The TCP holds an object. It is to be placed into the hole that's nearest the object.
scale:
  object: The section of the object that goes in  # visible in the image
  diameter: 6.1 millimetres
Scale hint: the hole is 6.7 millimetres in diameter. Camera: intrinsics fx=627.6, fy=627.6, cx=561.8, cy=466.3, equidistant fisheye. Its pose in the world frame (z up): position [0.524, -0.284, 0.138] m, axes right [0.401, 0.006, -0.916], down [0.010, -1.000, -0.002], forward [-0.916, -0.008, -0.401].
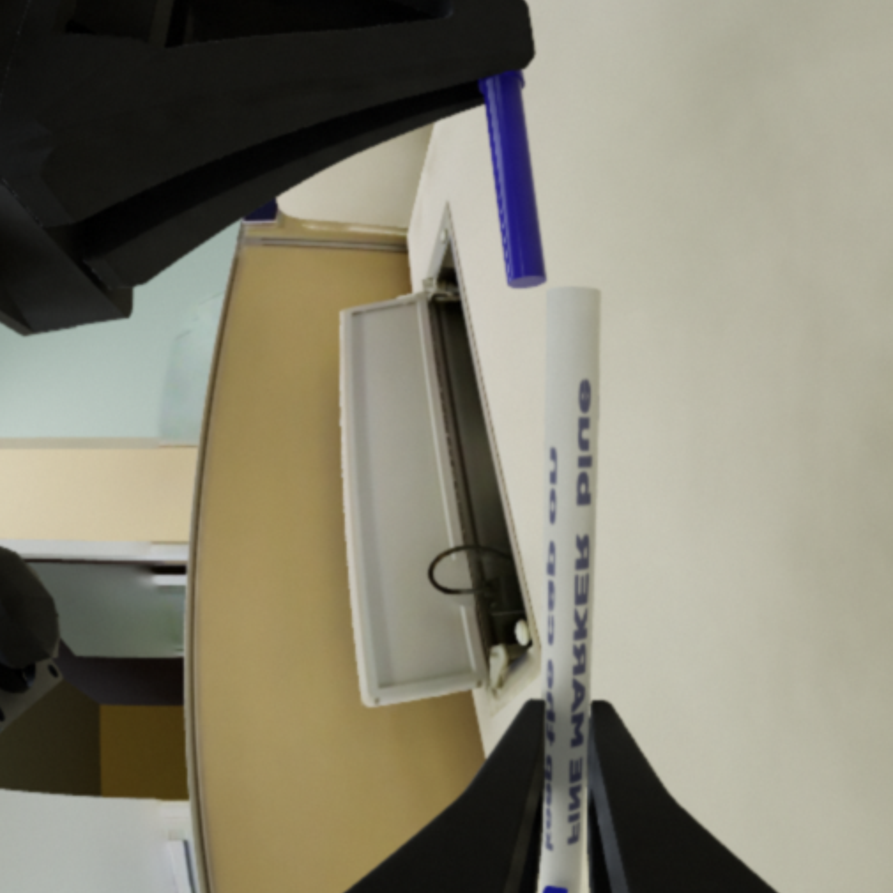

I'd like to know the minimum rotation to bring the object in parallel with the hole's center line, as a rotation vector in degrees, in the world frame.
[-5, 1, -10]
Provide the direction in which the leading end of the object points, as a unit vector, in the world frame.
[0.06, -0.99, -0.12]
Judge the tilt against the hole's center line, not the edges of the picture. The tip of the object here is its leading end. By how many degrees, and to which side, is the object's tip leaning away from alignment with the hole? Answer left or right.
9 degrees, right
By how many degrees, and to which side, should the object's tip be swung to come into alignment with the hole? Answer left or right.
9 degrees, left
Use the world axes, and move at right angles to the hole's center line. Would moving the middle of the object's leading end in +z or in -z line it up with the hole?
-z
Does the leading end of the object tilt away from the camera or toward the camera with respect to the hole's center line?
toward
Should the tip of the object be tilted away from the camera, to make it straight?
Yes
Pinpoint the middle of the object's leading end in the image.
[527, 282]
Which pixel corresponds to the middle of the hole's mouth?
[574, 290]
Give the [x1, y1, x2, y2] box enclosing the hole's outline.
[551, 287, 596, 294]
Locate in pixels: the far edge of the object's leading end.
[528, 287]
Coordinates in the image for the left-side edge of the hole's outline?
[551, 290]
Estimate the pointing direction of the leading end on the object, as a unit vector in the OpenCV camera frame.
[0.13, 0.99, 0.00]
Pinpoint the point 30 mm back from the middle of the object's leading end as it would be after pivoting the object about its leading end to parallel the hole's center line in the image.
[532, 103]
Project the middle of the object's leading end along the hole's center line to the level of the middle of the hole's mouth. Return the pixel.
[527, 290]
